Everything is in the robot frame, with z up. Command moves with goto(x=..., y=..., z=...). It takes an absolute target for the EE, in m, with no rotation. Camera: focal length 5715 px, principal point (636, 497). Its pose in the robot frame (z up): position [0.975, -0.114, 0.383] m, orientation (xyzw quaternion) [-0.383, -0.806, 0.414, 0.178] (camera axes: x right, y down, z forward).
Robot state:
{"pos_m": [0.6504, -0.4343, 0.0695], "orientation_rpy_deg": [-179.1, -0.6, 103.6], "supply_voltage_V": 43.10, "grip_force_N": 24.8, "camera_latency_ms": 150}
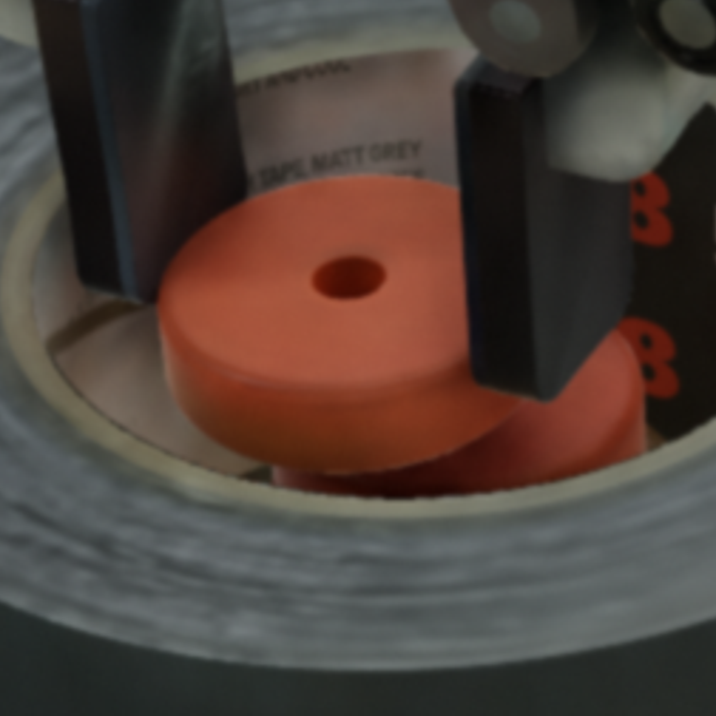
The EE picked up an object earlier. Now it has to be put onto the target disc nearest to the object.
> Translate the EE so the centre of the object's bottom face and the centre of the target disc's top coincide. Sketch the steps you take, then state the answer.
Now at [0.6504, -0.4343, 0.0695]
Move by [-0.0084, 0.0048, -0.0046]
x: 0.6504 - 0.0084 = 0.6420
y: -0.4343 + 0.0048 = -0.4295
z: 0.0695 - 0.0046 = 0.0649
Final answer: goto(x=0.6420, y=-0.4295, z=0.0649)

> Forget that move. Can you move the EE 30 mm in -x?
goto(x=0.6204, y=-0.4343, z=0.0695)
